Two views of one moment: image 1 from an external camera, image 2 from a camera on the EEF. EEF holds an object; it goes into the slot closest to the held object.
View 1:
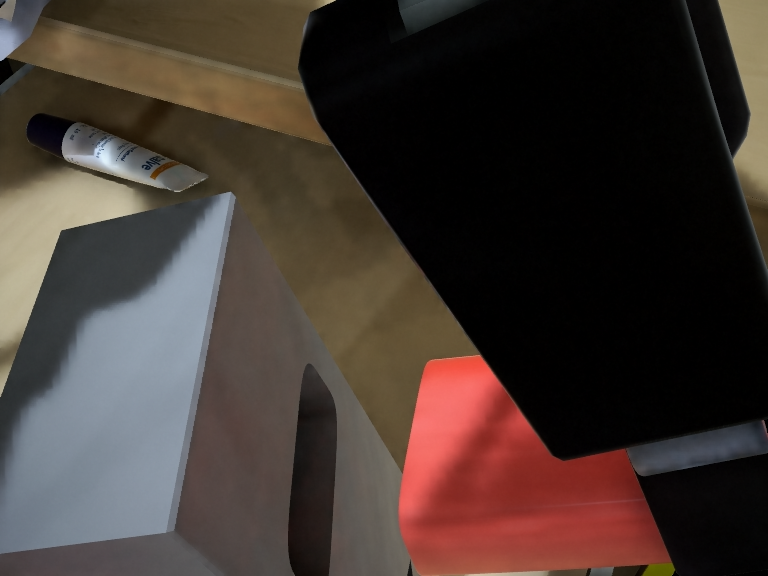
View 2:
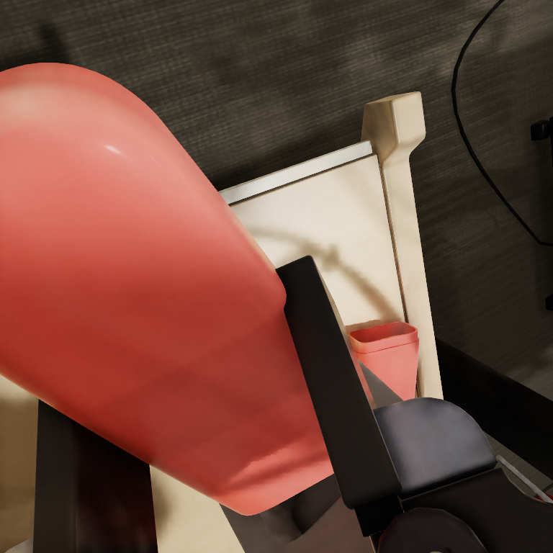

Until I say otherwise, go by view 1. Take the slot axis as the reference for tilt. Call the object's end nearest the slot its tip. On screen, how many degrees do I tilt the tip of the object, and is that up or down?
3°, down
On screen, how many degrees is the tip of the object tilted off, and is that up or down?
3°, up
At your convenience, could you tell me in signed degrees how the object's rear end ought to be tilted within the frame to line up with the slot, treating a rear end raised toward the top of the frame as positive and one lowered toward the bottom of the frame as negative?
+3°
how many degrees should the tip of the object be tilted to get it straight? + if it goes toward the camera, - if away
+3°
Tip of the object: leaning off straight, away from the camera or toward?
Away
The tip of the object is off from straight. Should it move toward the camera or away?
toward
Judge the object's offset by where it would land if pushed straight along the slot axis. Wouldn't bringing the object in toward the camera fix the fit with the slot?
No
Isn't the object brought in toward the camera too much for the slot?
Yes
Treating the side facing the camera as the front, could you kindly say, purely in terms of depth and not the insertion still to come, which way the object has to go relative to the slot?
Toward the back
